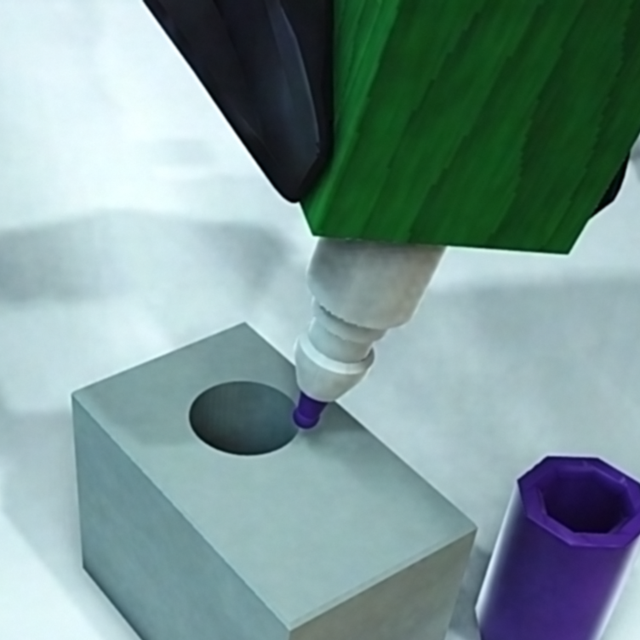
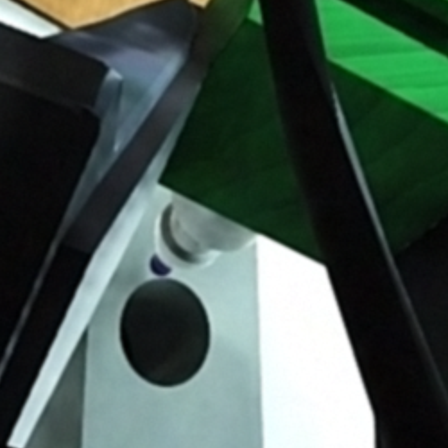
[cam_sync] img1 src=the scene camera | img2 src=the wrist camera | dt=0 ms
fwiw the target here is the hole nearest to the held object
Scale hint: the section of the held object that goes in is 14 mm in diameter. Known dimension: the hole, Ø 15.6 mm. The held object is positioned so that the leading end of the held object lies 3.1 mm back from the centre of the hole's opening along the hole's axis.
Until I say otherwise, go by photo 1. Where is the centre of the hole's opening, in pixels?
[244, 417]
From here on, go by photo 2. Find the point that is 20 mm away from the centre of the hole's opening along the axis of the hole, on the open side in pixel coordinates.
[238, 307]
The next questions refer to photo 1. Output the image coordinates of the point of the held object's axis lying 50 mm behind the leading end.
[449, 88]
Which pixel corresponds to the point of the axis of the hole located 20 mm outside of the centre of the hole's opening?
[253, 298]
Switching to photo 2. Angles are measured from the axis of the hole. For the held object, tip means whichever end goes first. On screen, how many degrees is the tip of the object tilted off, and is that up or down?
11.7°, down
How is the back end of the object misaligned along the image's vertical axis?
Tilted up
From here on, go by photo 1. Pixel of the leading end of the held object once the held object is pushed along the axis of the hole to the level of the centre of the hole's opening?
[300, 441]
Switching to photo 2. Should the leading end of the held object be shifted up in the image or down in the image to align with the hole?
down
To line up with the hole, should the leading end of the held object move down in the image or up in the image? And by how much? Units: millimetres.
down, 9 mm
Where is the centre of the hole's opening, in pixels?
[166, 330]
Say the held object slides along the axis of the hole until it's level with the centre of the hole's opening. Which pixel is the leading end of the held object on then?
[147, 272]
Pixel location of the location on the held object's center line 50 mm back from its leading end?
[309, 104]
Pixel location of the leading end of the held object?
[157, 268]
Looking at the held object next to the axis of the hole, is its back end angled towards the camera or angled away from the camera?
towards
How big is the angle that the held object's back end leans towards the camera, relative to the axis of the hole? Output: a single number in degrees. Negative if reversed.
+3.8
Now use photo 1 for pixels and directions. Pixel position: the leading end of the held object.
[302, 424]
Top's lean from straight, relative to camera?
1.9° toward the camera.
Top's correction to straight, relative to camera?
1.9° away from the camera.
